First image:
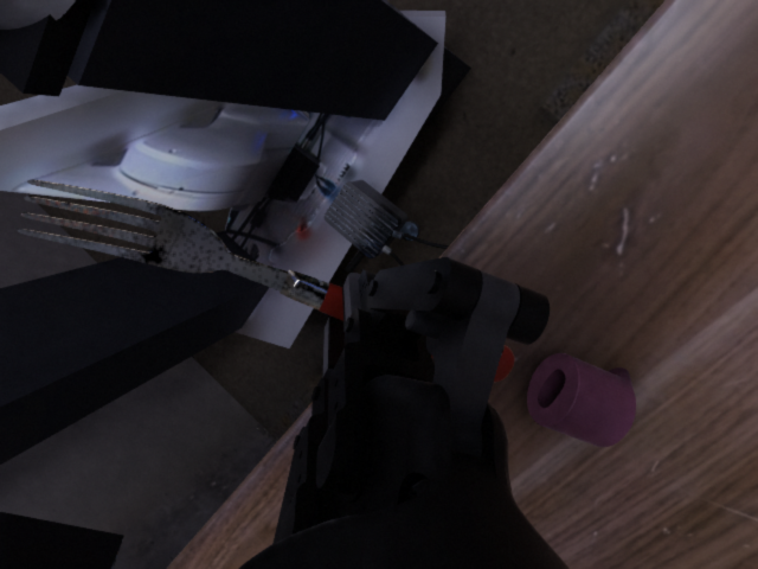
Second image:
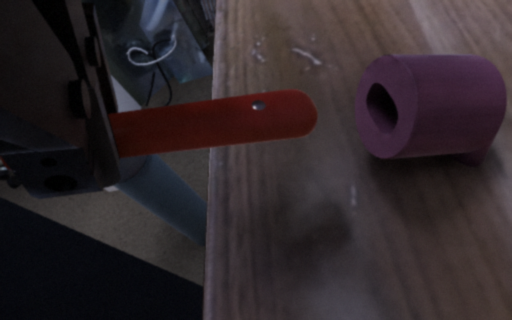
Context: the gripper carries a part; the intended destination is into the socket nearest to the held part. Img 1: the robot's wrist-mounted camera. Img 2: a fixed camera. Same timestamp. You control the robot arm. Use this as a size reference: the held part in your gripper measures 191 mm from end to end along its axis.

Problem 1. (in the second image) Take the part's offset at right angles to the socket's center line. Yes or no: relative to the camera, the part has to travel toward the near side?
Yes

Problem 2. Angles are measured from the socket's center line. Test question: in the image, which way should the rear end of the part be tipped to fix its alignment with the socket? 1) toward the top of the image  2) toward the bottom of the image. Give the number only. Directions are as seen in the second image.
1
